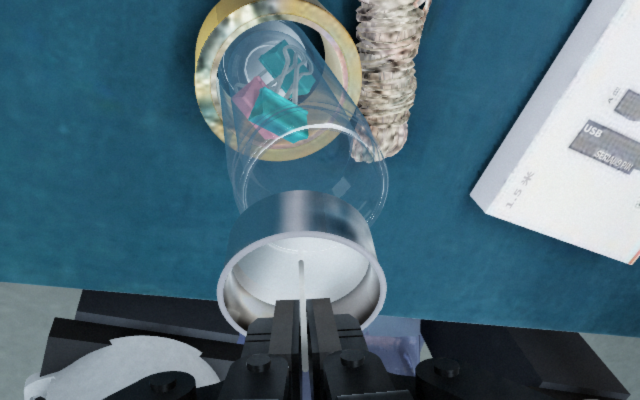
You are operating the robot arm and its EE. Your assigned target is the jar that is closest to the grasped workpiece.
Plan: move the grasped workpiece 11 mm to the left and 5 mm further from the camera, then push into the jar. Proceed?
No. That move goes the wrong way. Tilt the grasped workpiece's rear end 9° to the right and 5° nearer to the camera, pivoting on its leading end. Shift the grasped workpiece 11 mm to the right and 5 mm further from the camera. Then slide it straight in.
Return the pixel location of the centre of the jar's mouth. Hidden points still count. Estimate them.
(315, 193)
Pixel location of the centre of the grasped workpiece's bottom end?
(300, 247)
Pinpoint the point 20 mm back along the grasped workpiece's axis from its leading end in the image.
(302, 292)
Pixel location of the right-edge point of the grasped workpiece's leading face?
(370, 232)
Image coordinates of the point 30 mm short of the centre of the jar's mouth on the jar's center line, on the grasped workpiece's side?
(330, 235)
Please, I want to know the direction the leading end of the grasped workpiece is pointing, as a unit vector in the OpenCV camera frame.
[-0.06, -0.60, 0.79]
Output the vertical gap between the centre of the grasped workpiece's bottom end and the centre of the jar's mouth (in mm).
38
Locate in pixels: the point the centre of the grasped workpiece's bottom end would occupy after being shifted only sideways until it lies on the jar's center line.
(335, 249)
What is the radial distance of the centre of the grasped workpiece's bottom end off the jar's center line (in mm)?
12
